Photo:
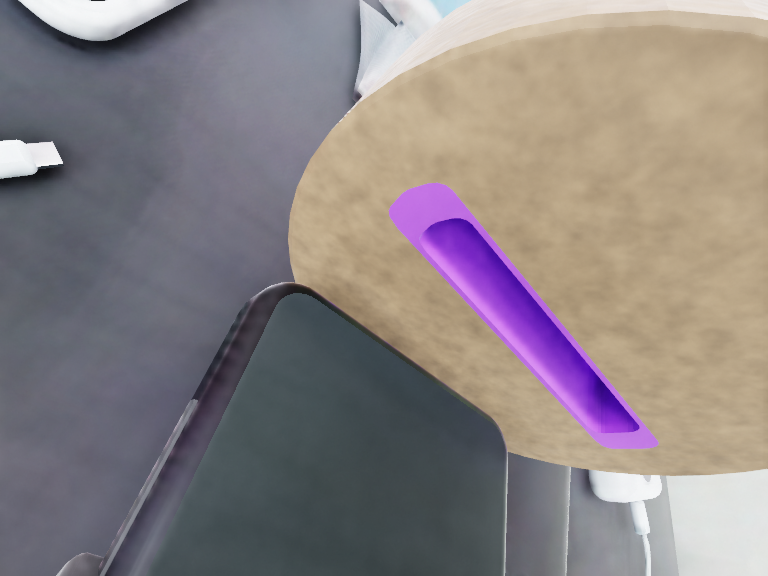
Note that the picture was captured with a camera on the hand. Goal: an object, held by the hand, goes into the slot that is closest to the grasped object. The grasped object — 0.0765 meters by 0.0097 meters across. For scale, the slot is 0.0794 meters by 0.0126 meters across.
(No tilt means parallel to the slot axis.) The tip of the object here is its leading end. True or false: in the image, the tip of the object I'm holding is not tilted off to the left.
False
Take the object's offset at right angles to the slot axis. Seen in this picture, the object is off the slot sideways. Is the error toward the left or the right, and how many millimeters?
Toward the left, 28.8 mm
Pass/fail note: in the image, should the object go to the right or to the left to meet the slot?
To the right
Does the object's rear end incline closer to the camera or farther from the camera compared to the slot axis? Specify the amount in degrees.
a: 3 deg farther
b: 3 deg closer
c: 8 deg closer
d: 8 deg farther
a
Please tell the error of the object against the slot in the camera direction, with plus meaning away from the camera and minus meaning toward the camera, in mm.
+1.6 mm
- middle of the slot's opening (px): (540, 344)
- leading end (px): (403, 362)
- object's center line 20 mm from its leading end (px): (385, 450)
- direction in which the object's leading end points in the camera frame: [0.21, -0.76, 0.61]
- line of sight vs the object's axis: 62 deg
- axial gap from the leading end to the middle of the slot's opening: 14.1 mm
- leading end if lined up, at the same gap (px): (533, 397)
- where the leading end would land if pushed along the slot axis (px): (421, 316)
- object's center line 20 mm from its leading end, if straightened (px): (372, 444)
